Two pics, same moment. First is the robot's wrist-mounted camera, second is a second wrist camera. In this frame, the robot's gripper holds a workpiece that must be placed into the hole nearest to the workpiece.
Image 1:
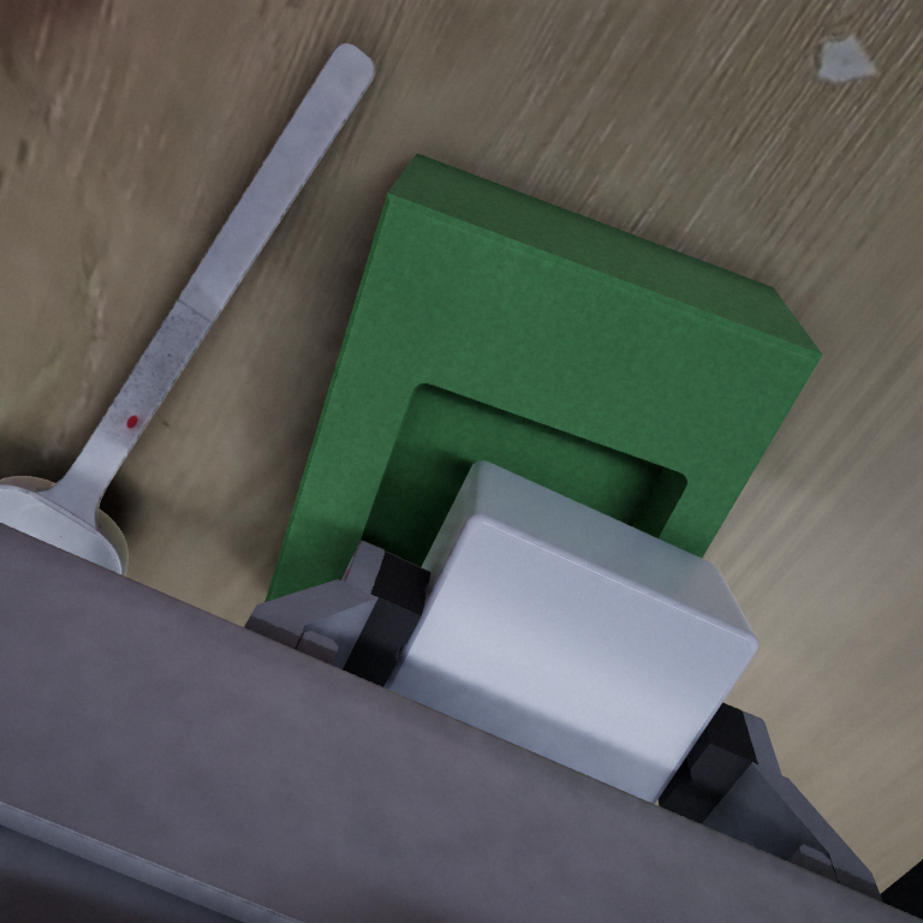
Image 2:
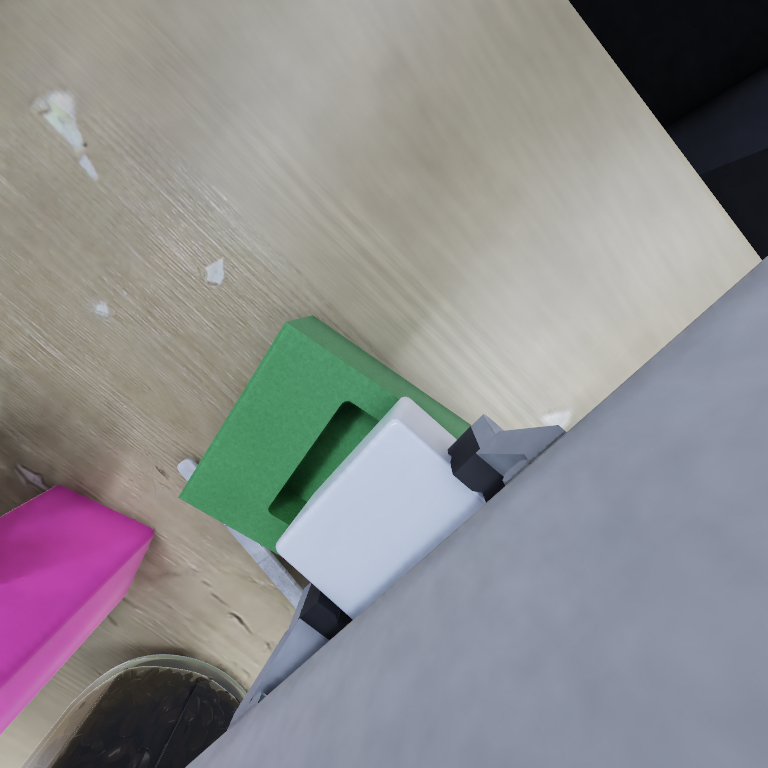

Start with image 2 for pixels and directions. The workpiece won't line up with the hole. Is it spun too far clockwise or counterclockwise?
It's spun 5° too far clockwise.
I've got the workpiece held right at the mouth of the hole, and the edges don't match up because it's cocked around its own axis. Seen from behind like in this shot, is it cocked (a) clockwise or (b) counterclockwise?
a
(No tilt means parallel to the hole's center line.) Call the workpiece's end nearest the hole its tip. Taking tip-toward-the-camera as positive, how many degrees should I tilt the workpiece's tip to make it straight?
5 degrees
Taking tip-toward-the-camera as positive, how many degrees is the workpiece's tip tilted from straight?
-5 degrees
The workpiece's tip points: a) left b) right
b
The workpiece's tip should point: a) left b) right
a
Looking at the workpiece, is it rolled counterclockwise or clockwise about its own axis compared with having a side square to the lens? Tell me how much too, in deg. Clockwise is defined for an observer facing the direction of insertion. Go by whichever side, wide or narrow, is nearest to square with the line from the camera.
34 degrees clockwise
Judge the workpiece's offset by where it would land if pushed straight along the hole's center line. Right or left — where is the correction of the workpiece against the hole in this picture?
Left
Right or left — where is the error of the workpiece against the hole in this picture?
Right
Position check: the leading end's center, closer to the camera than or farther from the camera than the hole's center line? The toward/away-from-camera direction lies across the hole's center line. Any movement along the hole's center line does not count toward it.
closer
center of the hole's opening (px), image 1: (504, 543)
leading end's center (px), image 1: (540, 622)
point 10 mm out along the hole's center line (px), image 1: (502, 571)
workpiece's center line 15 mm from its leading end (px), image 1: (543, 661)
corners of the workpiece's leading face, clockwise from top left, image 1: (476, 455), (723, 567), (596, 770), (367, 674)
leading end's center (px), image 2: (411, 499)
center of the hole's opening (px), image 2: (366, 496)
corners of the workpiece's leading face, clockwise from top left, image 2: (404, 393), (526, 500), (418, 594), (309, 497)
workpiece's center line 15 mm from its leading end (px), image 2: (408, 523)
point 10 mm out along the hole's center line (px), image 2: (364, 513)
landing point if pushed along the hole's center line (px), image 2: (410, 489)
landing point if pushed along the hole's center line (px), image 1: (540, 604)
